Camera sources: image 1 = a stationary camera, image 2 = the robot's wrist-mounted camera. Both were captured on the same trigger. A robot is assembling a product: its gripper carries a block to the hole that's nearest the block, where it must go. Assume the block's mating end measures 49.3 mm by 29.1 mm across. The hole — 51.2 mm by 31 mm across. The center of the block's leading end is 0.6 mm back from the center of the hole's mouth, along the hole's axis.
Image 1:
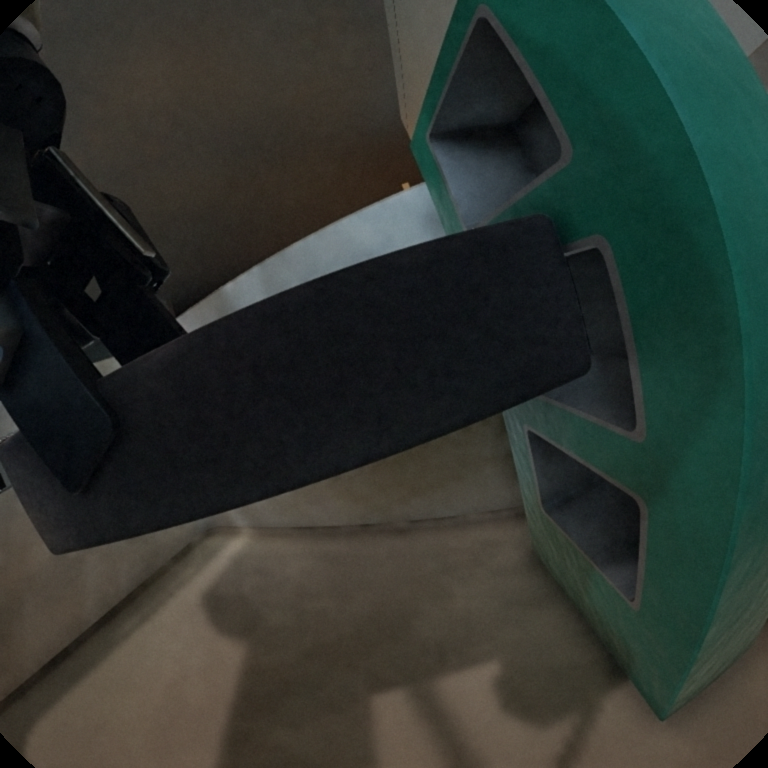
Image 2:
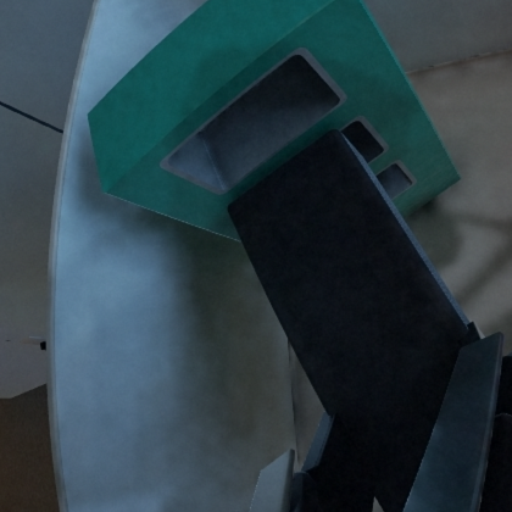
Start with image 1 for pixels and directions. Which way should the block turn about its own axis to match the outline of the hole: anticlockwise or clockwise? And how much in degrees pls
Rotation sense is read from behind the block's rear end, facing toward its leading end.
Anticlockwise, 2.3°

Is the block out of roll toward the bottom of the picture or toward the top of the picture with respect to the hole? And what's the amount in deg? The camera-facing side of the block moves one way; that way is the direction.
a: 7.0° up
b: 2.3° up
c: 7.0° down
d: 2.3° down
d

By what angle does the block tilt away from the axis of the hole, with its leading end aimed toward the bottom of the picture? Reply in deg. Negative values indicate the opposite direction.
-0.6

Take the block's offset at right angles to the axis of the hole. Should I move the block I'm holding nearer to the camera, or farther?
I should move it nearer.

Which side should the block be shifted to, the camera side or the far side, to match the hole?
The camera side, 5.1 mm.

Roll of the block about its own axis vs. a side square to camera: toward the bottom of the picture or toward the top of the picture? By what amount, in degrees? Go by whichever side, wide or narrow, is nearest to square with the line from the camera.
Down, 6.3°

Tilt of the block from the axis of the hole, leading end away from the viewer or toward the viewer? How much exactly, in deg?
Away, 0.3°

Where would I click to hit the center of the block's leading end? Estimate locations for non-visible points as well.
[518, 295]

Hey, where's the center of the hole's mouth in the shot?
[546, 336]

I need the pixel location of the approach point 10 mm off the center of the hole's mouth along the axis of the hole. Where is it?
[506, 351]

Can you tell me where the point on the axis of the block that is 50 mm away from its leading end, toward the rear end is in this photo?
[304, 373]

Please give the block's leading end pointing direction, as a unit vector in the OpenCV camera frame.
[0.94, -0.35, 0.02]

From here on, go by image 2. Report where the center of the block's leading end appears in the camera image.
[294, 178]

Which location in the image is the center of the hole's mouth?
[318, 174]

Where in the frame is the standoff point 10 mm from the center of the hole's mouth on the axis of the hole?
[330, 194]

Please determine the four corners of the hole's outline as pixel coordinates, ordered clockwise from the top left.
[246, 202], [357, 118], [385, 150], [287, 221]

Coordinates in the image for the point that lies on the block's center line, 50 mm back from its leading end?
[359, 292]

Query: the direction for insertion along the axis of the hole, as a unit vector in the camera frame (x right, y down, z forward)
[-0.48, -0.79, 0.38]

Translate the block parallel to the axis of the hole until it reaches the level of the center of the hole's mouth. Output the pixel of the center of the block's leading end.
[294, 176]

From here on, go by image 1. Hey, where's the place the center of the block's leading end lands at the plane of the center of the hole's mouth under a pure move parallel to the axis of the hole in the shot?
[520, 295]

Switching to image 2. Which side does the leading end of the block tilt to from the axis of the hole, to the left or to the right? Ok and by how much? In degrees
Left, 0.5°
